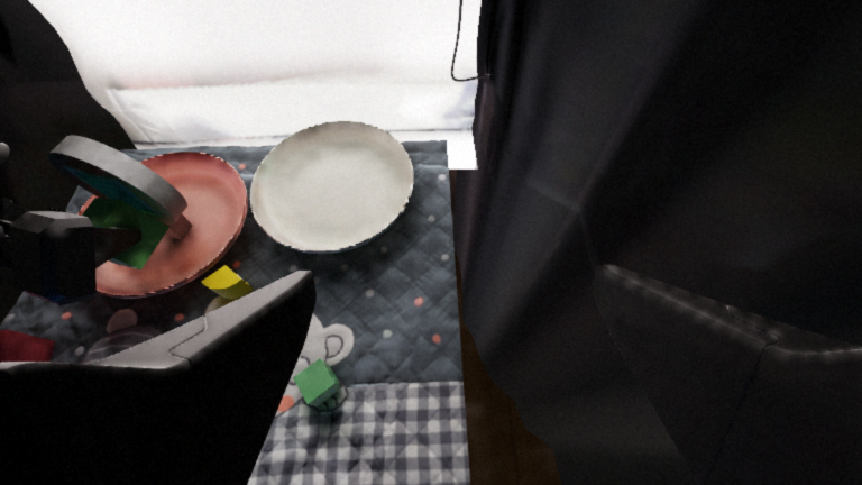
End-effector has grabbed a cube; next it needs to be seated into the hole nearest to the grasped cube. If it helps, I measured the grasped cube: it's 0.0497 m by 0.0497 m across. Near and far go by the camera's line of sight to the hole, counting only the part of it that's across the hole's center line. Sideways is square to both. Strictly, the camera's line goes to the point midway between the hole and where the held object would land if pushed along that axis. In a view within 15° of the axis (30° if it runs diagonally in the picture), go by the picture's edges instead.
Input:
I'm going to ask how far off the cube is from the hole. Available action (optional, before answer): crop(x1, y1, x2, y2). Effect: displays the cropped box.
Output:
crop(0, 100, 230, 330)
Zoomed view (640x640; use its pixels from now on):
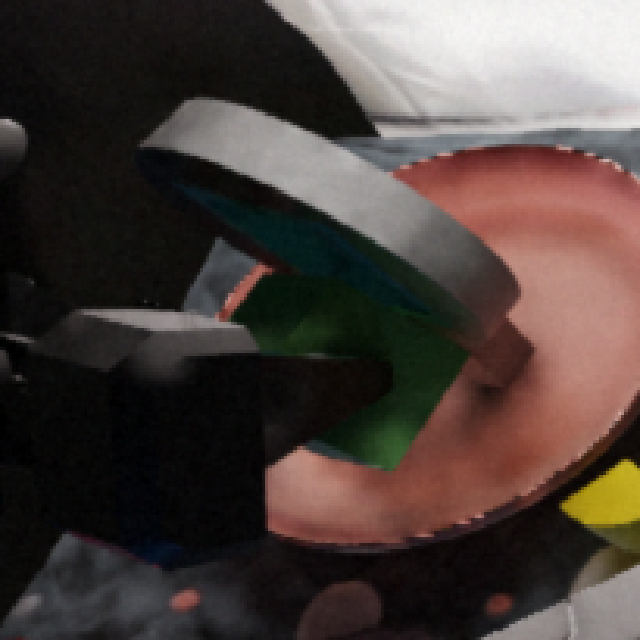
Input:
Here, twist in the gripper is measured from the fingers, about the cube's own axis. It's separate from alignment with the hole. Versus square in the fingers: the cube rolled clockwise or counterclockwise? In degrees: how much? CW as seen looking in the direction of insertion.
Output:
counterclockwise, 10°
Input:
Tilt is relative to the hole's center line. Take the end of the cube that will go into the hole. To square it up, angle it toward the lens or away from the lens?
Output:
Away from the lens
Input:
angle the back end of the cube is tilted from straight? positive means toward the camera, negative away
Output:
-2°
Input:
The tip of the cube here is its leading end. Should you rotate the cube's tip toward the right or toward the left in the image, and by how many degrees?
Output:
Toward the right, 3°
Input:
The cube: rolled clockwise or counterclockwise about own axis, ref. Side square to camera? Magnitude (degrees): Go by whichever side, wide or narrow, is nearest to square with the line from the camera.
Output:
clockwise, 22°
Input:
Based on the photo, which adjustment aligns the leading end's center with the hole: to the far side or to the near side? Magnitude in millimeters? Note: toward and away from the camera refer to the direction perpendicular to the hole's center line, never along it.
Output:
Can't tell exactly from this view: somewhere between 17.0 mm to the near side and 2.0 mm to the far side. A closer look or another angle would help.
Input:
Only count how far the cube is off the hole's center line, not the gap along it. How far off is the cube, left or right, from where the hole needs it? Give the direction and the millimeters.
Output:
20.7 mm right
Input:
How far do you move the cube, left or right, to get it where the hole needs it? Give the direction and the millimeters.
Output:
20.7 mm left
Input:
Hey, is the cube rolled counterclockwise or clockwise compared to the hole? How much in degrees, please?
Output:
counterclockwise, 20°
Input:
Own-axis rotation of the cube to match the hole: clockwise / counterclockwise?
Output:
clockwise
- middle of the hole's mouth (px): (322, 260)
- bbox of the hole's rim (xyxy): [200, 197, 432, 317]
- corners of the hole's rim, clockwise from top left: (200, 197), (325, 232), (432, 317), (320, 284)
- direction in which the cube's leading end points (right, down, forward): [0.29, -0.87, 0.39]
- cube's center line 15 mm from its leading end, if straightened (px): (343, 347)
